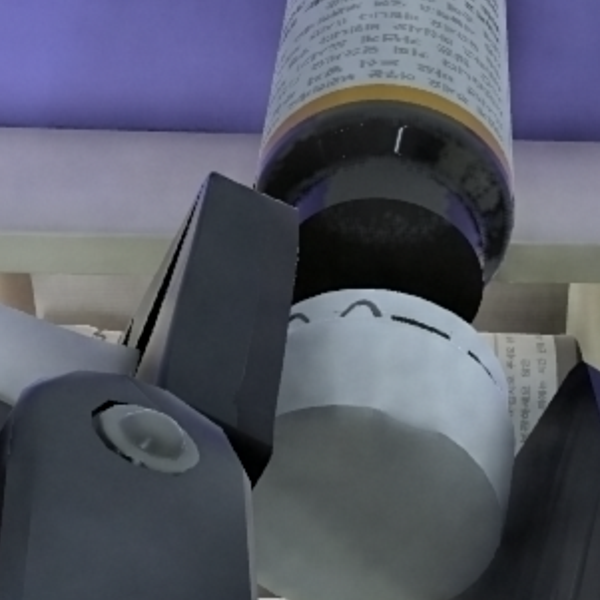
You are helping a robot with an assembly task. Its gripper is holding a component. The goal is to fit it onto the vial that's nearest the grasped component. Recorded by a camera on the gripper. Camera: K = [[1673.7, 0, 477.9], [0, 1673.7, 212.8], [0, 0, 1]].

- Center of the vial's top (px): (378, 285)
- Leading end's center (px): (376, 393)
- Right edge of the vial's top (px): (484, 291)
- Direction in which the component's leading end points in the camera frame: [0.06, -0.57, 0.82]
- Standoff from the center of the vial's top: 17.1 mm
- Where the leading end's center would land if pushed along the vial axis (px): (384, 264)
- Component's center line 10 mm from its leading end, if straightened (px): (370, 483)
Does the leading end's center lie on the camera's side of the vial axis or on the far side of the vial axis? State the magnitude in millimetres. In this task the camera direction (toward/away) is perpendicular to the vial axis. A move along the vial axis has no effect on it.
Camera's side, 2.3 mm
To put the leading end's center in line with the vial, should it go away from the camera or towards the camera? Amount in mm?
Away, 2.3 mm
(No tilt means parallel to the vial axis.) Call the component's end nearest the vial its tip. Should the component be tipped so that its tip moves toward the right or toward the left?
Its tip should move toward the left.
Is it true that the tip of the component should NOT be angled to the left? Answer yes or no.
no
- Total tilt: 4.3°
